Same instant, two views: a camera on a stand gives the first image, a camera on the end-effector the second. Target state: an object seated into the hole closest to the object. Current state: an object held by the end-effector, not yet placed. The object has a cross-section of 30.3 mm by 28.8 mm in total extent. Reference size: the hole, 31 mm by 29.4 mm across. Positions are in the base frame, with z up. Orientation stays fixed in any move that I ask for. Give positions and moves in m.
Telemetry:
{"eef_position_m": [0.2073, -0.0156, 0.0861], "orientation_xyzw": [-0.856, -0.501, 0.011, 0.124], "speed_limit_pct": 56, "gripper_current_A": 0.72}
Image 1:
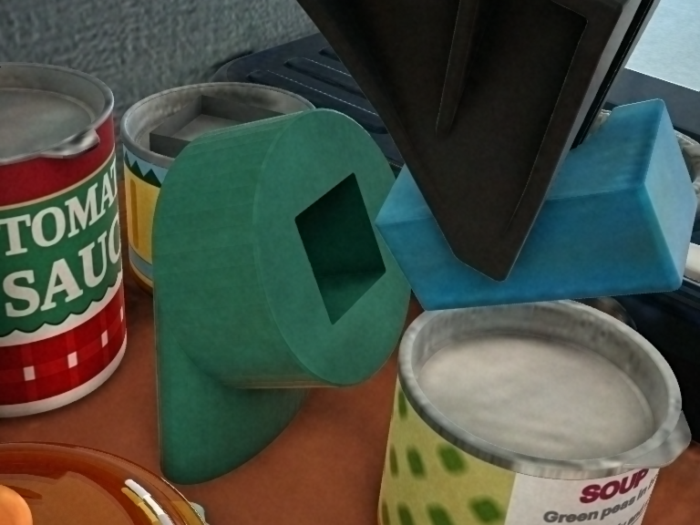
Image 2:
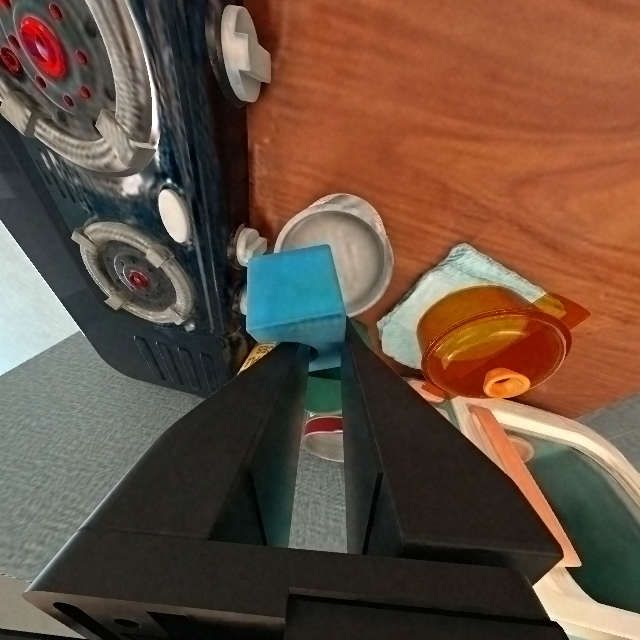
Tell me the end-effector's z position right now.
0.0861 m
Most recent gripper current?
0.72 A
